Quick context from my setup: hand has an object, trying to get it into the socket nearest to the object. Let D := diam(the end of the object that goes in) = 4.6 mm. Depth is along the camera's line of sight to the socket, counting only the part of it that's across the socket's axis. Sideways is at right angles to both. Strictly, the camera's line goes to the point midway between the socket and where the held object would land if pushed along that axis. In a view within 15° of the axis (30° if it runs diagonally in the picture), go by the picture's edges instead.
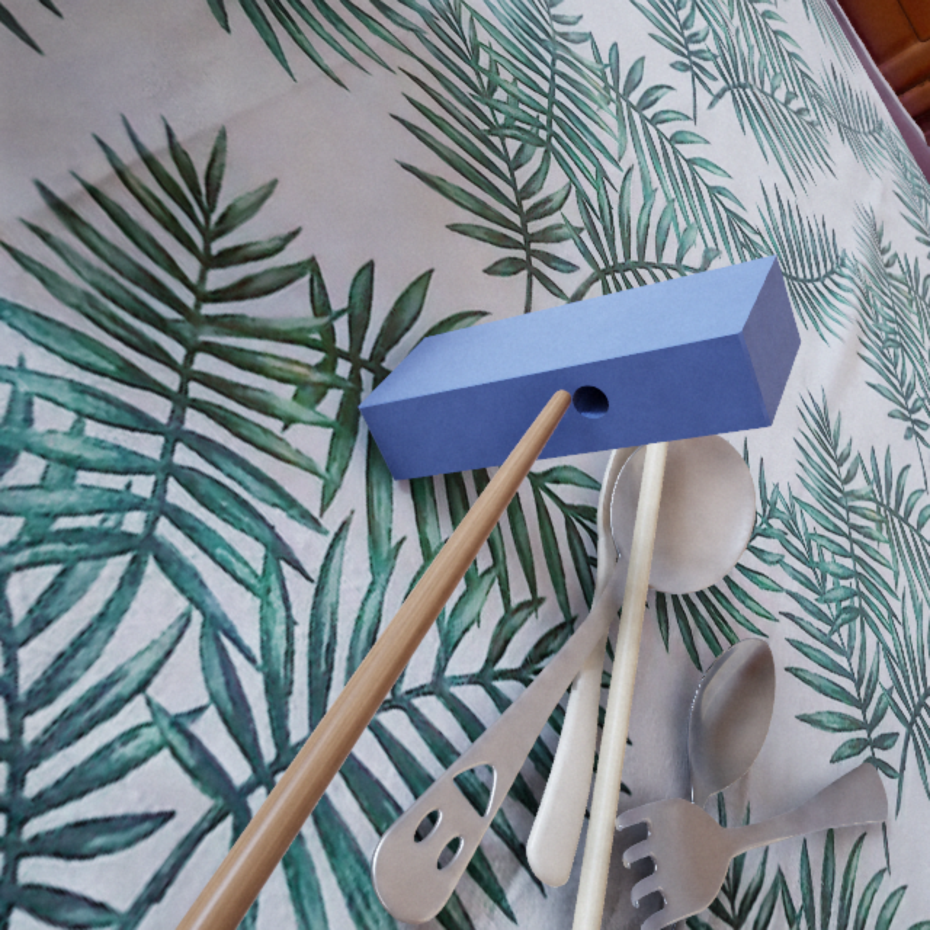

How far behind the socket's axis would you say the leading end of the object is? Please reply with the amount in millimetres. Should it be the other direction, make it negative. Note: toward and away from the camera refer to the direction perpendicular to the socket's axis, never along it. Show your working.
Leading end at [564, 396], socket at [590, 402]
Gap along the axis ≈ 3.9 mm
Pushed straight in, it lands at [571, 386]
Its miss has a component of 2.7 px toward the viewer
Scale that way ≈ 4.19 px/mm
Offset = 2.7 / 4.19 = 0.6 mm
So: -0.6

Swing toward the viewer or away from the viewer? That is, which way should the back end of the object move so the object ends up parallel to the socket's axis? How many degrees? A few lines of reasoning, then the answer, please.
Leading end at [564, 396]
50 mm back along its center line: [455, 557]
If it were straight, that would be at [458, 552]
The difference has a component of 6.4 px away from the viewer
At about 4.38 px/mm, that's 6.4 / 4.38 = 1.5 mm
Its back end leans asin(1.5 / 50) = 2° that way, so its leading end points toward the viewer
So: 2° toward

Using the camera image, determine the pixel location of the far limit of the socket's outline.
[582, 415]

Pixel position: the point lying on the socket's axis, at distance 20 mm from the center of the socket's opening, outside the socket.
[556, 456]

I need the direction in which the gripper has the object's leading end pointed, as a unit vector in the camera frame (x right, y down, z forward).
[0.41, -0.56, 0.72]

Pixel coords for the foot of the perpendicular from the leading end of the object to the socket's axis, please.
[584, 412]
